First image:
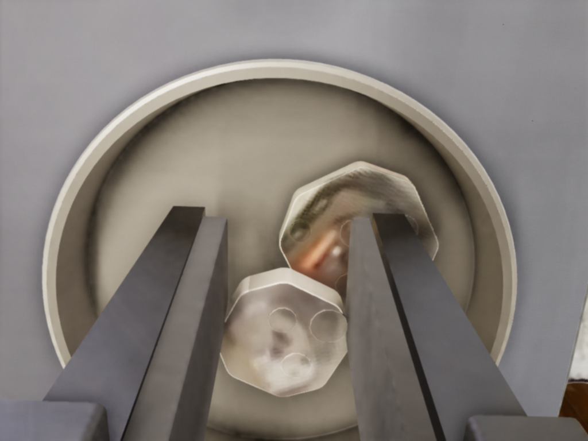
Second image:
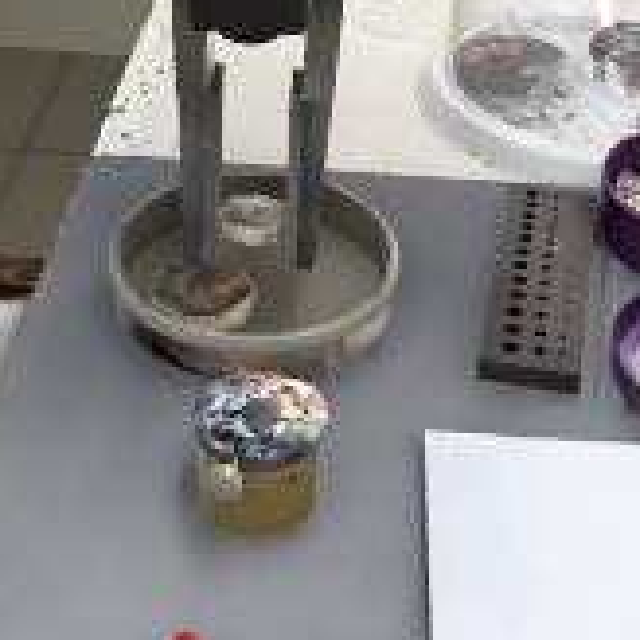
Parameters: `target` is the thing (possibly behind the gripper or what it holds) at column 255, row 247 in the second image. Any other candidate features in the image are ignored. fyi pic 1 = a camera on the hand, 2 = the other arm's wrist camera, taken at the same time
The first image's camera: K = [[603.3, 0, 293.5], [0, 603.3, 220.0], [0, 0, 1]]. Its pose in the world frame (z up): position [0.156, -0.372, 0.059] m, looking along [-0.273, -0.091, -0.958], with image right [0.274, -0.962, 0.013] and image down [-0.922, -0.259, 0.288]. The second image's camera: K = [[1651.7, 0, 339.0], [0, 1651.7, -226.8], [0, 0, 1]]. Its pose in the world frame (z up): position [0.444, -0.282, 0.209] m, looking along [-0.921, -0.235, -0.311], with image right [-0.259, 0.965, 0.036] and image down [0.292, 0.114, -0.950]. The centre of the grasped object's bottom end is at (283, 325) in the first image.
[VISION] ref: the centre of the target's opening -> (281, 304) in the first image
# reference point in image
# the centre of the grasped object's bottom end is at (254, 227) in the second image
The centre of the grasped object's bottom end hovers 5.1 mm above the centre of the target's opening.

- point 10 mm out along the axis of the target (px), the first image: (280, 337)
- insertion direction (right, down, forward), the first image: [-0.01, -0.29, 0.96]
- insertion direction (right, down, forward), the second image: [-0.04, 0.95, 0.31]
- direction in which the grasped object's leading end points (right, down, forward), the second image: [-0.05, 0.98, 0.21]
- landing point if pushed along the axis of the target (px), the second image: (253, 245)
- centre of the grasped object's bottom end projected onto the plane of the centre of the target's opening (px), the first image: (283, 309)

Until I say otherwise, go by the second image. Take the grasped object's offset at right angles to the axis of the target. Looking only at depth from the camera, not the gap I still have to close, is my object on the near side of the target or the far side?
It's on the far side.

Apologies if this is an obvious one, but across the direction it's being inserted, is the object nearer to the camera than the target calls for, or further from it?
further

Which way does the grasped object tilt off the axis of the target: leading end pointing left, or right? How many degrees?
left, 1°

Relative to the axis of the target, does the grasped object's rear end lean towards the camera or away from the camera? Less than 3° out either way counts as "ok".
away

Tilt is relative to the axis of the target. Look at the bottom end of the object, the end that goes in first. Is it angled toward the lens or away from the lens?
toward

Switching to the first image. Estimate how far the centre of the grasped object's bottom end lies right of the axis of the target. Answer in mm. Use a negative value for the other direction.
0
